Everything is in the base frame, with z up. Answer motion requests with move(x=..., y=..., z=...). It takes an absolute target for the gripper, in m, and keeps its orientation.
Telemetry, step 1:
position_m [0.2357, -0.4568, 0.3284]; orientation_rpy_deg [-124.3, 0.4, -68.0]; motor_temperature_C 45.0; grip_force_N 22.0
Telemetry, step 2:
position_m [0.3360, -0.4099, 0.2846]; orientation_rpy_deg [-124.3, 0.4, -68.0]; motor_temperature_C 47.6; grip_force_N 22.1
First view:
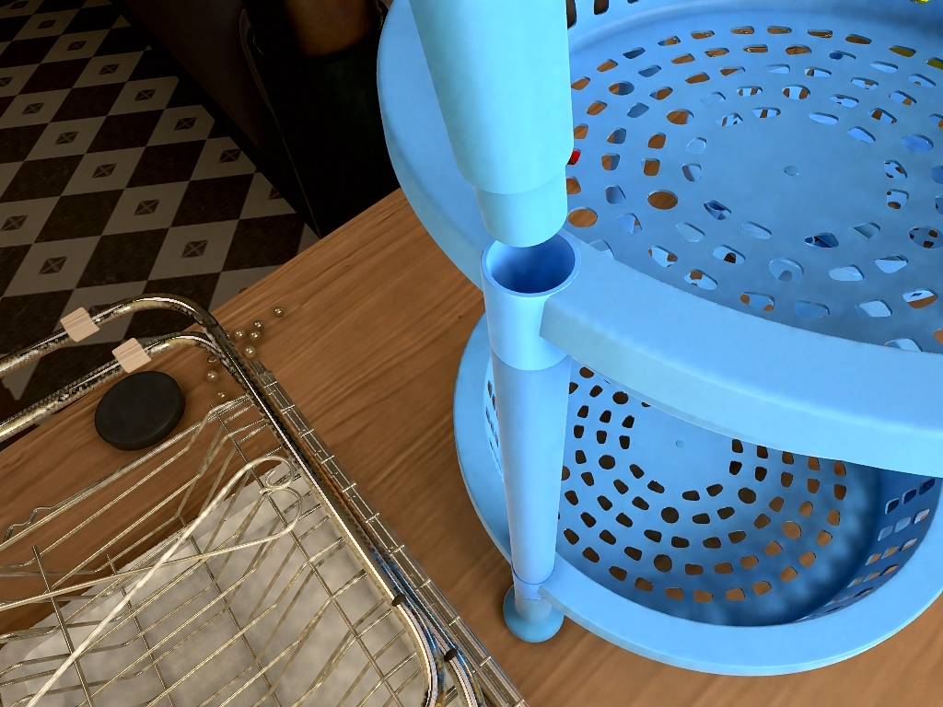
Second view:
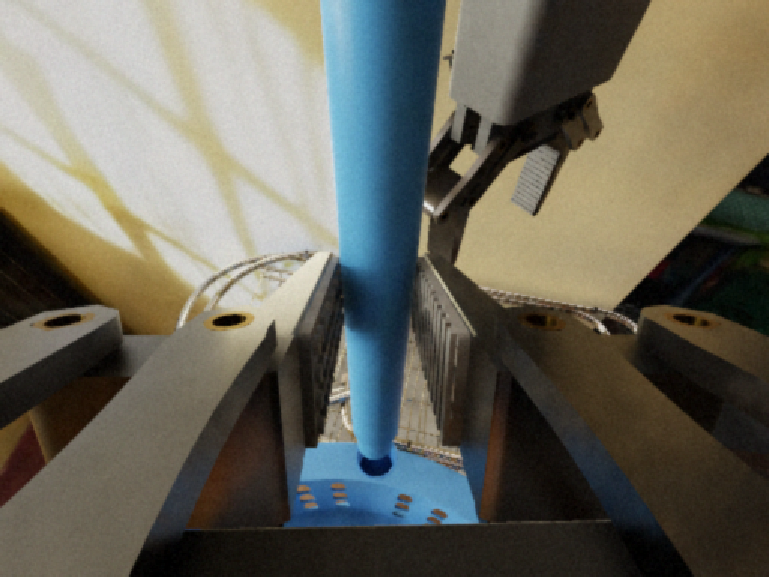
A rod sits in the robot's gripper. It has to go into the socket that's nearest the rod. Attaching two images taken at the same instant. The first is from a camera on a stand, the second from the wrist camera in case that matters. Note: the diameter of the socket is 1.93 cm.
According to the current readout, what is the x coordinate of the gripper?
0.3360

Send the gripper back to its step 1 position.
move(x=0.2357, y=-0.4568, z=0.3284)

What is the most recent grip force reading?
22.1 N

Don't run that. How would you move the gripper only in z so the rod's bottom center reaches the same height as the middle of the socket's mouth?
move(x=0.3360, y=-0.4099, z=0.2684)

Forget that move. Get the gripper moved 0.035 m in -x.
move(x=0.3010, y=-0.4099, z=0.2846)
